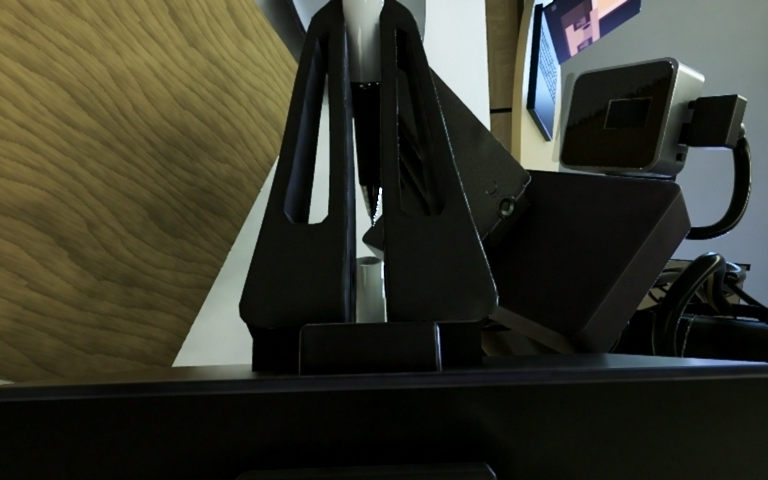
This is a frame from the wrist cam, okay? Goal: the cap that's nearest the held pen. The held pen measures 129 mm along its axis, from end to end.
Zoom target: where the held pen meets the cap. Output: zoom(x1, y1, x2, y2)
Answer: zoom(260, 140, 490, 370)
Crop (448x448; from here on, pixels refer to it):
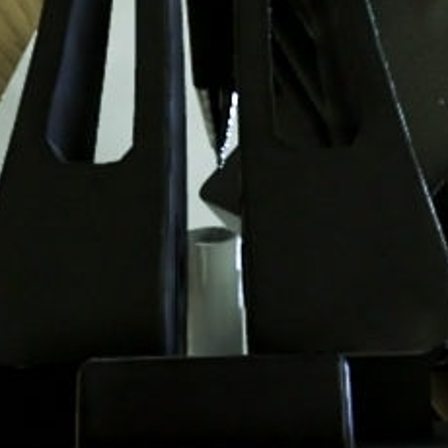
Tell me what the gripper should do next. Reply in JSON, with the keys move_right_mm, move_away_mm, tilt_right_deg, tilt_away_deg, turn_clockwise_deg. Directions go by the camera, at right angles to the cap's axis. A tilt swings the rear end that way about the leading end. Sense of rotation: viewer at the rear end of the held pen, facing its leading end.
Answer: {"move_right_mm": -1.8, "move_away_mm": 8.5, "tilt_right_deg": 0, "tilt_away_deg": 9, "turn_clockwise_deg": 0}
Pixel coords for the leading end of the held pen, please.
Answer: x=219, y=171
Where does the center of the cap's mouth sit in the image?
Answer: x=210, y=235
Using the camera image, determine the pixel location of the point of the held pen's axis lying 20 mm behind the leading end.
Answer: x=213, y=29
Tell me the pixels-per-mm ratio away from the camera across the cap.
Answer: 2.0
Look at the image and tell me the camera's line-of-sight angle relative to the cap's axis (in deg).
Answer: 72 degrees
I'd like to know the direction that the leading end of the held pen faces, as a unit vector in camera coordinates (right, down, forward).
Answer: [0.03, 0.91, 0.42]
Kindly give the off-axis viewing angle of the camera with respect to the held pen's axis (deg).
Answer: 67 degrees
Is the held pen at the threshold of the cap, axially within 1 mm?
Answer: no
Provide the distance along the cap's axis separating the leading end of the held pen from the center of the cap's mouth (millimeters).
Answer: 12.2 mm
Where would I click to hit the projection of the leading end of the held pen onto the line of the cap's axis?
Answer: x=206, y=158
